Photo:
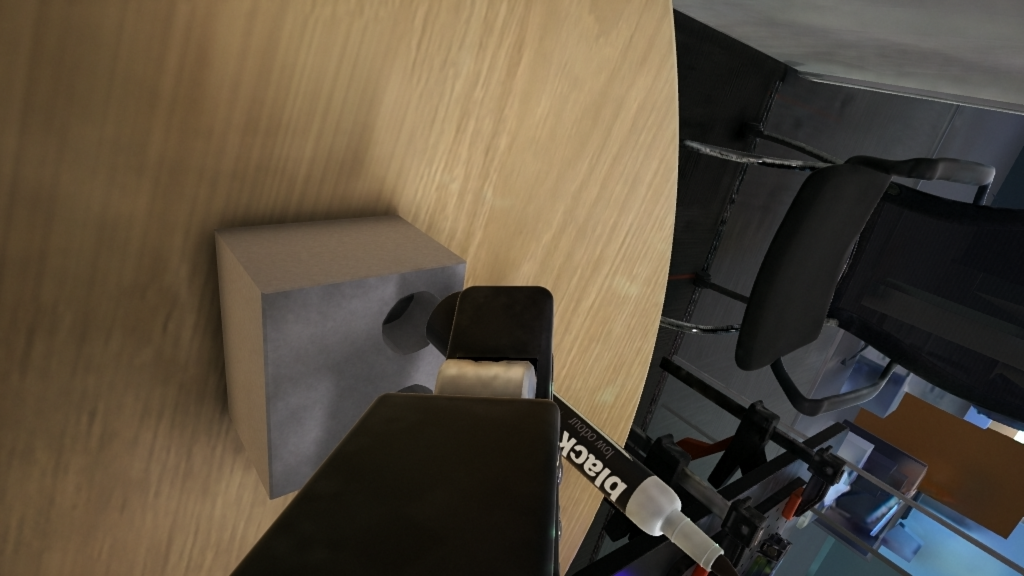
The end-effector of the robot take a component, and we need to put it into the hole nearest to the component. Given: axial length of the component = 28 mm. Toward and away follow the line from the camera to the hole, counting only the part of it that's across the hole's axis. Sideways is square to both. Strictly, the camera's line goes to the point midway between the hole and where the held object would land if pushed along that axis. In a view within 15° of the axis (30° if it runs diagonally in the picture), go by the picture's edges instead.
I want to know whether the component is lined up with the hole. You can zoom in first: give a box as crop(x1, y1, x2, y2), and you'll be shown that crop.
crop(330, 210, 540, 420)
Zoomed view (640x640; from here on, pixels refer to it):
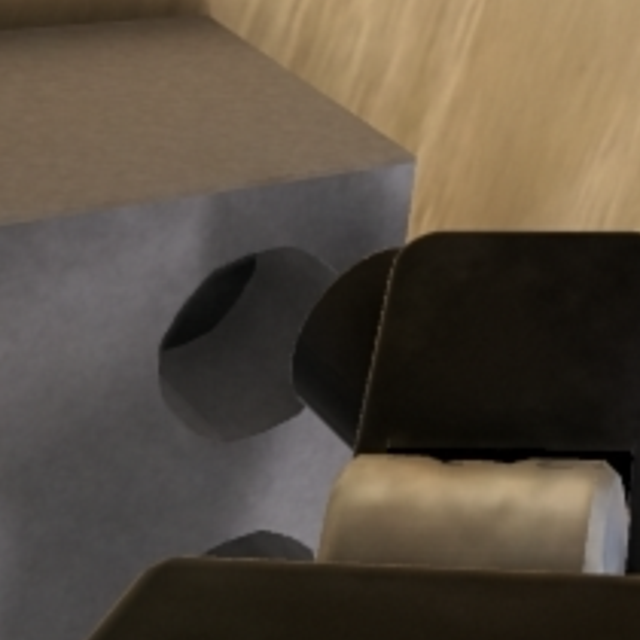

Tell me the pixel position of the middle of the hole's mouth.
(257, 346)

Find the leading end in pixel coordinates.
(365, 328)

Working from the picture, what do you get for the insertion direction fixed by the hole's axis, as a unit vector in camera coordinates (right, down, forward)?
[-0.62, -0.41, 0.67]

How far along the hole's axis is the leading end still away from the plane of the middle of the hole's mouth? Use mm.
9 mm

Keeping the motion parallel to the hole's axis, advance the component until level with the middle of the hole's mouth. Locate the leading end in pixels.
(306, 279)

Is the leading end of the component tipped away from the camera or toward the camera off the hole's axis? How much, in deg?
toward, 11°

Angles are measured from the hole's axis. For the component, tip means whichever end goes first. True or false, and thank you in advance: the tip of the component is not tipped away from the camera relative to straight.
True

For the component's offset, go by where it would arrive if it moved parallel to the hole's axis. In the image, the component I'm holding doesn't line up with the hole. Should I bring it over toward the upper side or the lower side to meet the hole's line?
lower

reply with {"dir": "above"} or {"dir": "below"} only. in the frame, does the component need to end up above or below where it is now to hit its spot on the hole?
{"dir": "below"}
